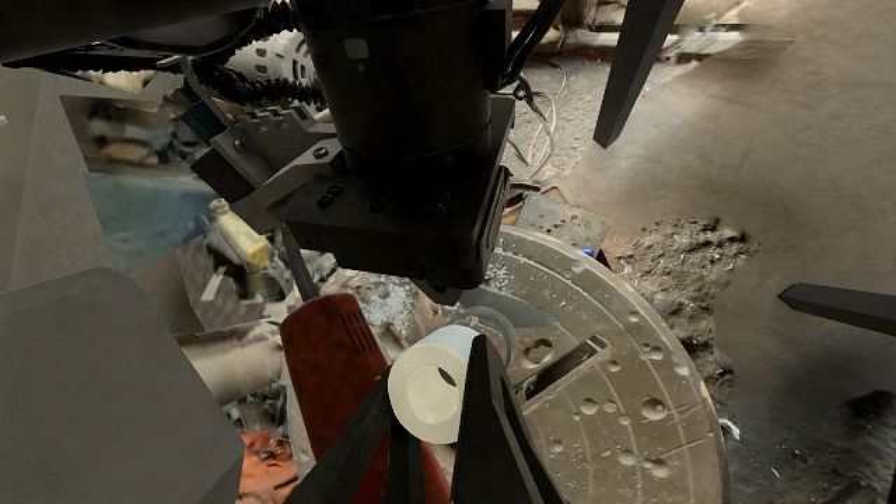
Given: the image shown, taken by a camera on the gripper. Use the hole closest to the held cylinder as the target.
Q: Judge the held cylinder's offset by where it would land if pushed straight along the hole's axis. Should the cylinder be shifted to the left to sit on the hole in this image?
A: Yes

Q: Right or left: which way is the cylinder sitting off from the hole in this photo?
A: right

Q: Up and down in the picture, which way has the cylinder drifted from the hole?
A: Up

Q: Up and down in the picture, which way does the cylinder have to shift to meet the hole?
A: Down

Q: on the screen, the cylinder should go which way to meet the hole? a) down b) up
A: a
